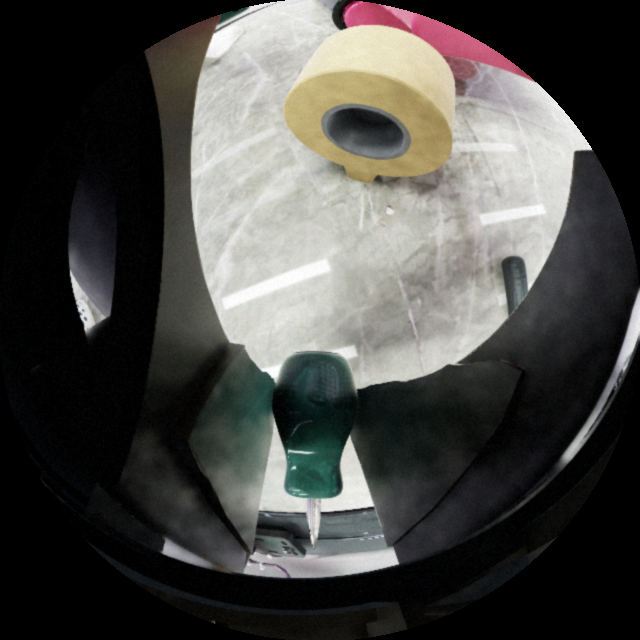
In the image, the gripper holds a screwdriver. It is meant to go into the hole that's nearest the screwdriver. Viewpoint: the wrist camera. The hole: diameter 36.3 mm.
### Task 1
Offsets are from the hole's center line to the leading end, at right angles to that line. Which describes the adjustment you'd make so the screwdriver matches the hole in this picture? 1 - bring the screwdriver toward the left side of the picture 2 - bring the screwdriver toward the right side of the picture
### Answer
1
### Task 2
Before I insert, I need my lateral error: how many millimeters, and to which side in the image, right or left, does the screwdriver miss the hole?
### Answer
6.8 mm, right
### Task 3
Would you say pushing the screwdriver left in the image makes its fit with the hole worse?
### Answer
No
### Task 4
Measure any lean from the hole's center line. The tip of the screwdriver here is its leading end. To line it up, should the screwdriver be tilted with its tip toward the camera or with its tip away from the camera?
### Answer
Tilt it 29° with its tip toward the camera.
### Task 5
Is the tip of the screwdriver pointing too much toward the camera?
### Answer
No
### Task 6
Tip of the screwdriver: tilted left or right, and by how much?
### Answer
Left by 15°
